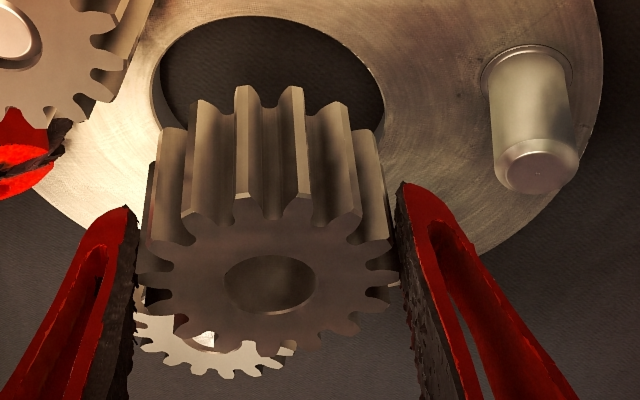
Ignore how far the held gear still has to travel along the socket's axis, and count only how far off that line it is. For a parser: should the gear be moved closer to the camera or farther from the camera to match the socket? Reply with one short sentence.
It should be moved farther from the camera.
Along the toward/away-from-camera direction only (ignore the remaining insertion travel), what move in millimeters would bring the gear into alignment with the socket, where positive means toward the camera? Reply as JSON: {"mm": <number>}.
{"mm": -10.2}
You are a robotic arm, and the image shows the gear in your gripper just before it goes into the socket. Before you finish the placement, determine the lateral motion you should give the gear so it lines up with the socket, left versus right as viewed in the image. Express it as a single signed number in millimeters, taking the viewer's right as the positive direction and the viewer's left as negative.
-2.2 mm
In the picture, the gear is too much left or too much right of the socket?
Too much right
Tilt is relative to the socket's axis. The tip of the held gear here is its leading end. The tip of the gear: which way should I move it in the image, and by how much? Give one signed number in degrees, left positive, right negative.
-9°
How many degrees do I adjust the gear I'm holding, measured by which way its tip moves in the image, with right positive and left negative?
9°
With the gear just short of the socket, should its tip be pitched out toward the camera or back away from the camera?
Out toward the camera
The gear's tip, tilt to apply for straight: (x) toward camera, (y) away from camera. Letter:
x
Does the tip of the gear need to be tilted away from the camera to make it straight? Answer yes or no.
no
